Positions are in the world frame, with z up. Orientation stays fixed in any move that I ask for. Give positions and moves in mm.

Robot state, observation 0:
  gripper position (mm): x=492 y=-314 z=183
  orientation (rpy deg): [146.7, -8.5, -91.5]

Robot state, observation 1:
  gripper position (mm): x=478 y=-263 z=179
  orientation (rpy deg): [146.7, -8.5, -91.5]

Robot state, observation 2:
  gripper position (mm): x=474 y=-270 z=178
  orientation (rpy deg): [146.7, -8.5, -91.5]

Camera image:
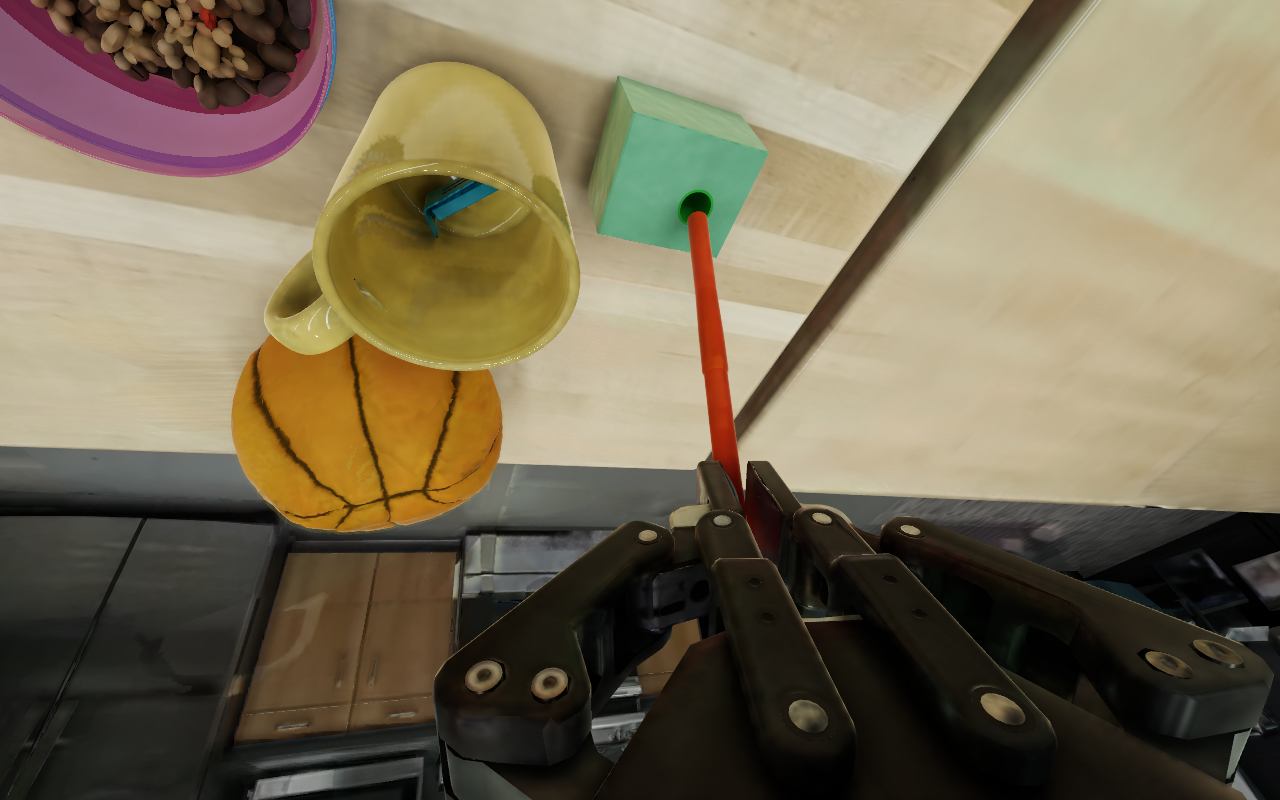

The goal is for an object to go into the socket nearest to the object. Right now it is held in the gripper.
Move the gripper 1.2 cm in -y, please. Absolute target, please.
x=474 y=-282 z=178
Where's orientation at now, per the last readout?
[146.7, -8.5, -91.5]
